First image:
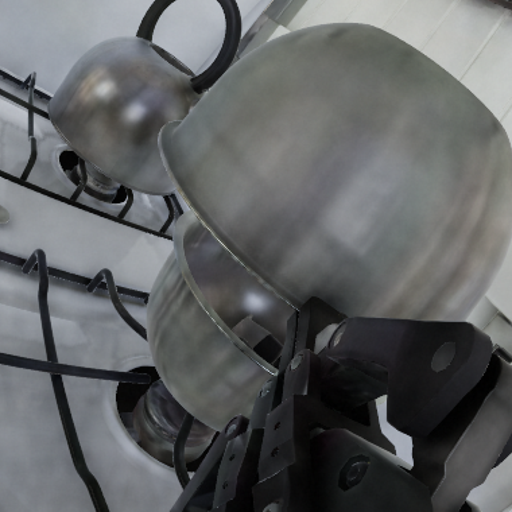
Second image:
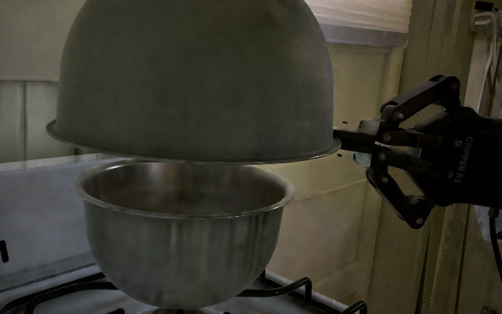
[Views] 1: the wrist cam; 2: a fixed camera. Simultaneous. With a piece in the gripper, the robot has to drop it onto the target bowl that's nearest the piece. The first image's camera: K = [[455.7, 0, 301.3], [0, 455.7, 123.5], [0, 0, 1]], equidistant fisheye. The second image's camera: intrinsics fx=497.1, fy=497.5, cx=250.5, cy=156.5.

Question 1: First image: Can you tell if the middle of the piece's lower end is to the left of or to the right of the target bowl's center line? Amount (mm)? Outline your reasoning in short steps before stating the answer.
Leading end at (312, 234), target bowl at (292, 298)
Gap along the axis ≈ 44.6 mm
Pushed straight on, it lands at (267, 285)
Its miss has a component of 26.8 px to the left
Scale that way ≈ 1.57 px/mm
Offset = 26.8 / 1.57 = 17.1 mm
Answer: Left, 17.1 mm

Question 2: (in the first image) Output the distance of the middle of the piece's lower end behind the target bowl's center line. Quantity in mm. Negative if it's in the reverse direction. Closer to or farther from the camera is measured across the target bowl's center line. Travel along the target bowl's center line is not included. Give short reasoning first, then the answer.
The first image: leading end at (312, 234), target bowl at (292, 298)
The second image: leading end at (198, 131), target bowl at (187, 180)
Let g be the gap along the axis, d the offset away from the first image's camera, and s the offset to the right in the first image
s ≈ -17.1 mm
In the first image it looks 36.8 mm out along the axis: 0.92 g + 0.38 d + 0.01 s = 36.8
In the second image it looks 6.8 mm across the axis (right is positive): -0.97 d + 0.24 s = 6.8
Solving: g = 44.8 mm, d = -11.2 mm
Answer: -11.2
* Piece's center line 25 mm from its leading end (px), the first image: (339, 202)
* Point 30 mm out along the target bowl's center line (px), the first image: (322, 265)
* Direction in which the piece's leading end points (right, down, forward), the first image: [-0.61, 0.79, 0.08]
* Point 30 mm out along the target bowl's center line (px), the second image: (188, 144)
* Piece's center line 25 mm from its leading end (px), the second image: (199, 98)
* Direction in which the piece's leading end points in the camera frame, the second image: [-0.07, 0.97, 0.22]
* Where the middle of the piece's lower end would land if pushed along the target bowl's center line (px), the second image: (195, 187)

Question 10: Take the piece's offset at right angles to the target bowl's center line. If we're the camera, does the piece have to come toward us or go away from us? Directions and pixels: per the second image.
away from us

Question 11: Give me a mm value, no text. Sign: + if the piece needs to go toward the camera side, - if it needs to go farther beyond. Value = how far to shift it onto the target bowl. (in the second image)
-19.2
